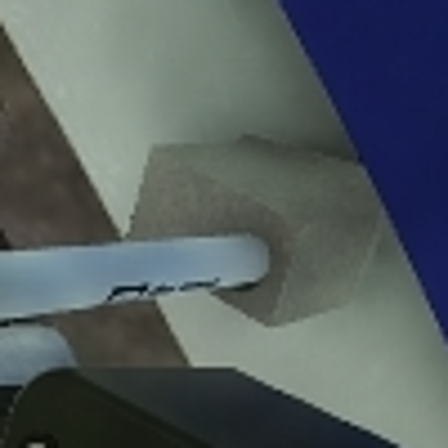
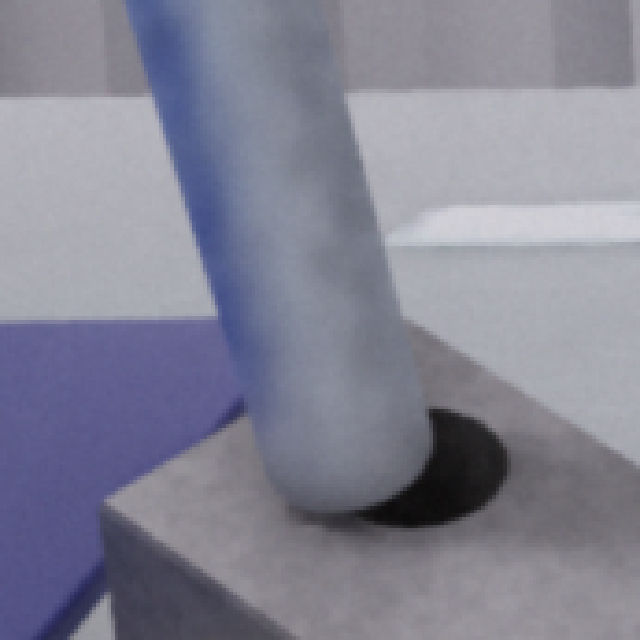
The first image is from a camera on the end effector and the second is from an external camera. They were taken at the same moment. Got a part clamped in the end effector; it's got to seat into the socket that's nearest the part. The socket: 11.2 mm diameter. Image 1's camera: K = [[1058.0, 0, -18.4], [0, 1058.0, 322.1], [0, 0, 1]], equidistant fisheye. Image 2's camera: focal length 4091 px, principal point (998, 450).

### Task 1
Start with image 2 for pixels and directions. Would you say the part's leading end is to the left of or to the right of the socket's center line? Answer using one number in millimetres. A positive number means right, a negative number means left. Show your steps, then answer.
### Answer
Leading end at (351, 461), socket at (416, 467)
Gap along the axis ≈ 1.2 mm
Pushed straight in, it lands at (353, 476)
Its miss has a component of 63.5 px left
Scale that way ≈ 16.69 px/mm
Offset = 63.5 / 16.69 = 3.8 mm
So: -3.8
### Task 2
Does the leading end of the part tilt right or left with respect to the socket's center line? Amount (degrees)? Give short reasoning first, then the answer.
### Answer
Leading end at (351, 461)
30 mm back along its center line: (238, 57)
If it were straight, that would be at (318, 47)
The difference has a component of 80.1 px left
At about 18.26 px/mm, that's 80.1 / 18.26 = 4.4 mm
Its tail end leans asin(4.4 / 30) = 8° that way, so its leading end points right
So: 8° right
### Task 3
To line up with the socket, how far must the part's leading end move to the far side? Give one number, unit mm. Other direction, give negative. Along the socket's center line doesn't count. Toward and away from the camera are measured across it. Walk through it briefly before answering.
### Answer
Image 2: leading end at (351, 461), socket at (416, 467)
Image 1: leading end at (250, 258), socket at (241, 266)
Let g be the gap along the axis, d the offset away from image 2's camera, and s the offset to the right in image 2
s ≈ -3.8 mm
In image 2 it looks 0.6 mm out along the axis: 0.76 g + 0.64 d + 0.01 s = 0.6
In image 1 it looks -1.4 mm across the axis (down is positive): 0.96 d + 0.26 s = -1.4
Solving: g = 1.2 mm, d = -0.4 mm
So: +0.4
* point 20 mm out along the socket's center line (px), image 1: (186, 278)
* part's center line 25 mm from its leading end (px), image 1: (192, 264)
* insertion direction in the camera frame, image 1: [0.75, -0.16, 0.64]
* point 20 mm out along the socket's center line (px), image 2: (397, 200)
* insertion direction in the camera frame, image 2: [-0.04, 0.77, 0.64]
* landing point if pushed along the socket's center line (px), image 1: (253, 257)
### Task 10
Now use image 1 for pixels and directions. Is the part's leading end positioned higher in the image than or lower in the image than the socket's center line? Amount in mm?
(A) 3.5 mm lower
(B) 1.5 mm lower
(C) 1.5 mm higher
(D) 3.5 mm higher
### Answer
C
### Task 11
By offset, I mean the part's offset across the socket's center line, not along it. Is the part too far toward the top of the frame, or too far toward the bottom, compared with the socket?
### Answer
Too far toward the top
